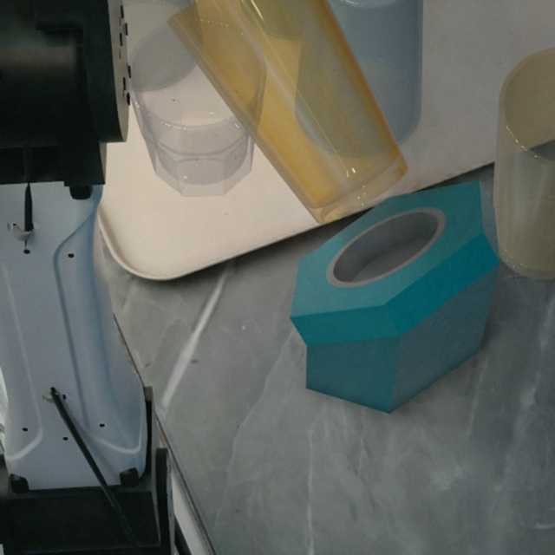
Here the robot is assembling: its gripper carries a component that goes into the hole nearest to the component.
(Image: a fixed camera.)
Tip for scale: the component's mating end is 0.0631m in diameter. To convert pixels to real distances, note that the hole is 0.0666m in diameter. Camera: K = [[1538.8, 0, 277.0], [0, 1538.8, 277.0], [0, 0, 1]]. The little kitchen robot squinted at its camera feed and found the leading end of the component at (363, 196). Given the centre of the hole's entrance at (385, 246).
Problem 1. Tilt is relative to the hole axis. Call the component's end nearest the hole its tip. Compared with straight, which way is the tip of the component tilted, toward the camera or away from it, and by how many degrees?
Toward the camera, 12.5°

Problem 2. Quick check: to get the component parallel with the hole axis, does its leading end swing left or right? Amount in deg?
left, 2.3 degrees

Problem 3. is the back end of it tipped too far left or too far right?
left
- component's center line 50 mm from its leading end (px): (316, 120)
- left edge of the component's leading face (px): (318, 224)
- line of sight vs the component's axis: 81.9 degrees
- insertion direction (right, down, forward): [0.48, 0.80, 0.37]
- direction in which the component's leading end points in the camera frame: [0.53, 0.83, 0.16]
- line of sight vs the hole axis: 67.4 degrees
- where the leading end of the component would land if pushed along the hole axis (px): (390, 244)
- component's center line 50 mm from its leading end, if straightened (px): (321, 122)
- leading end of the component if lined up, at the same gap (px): (358, 199)
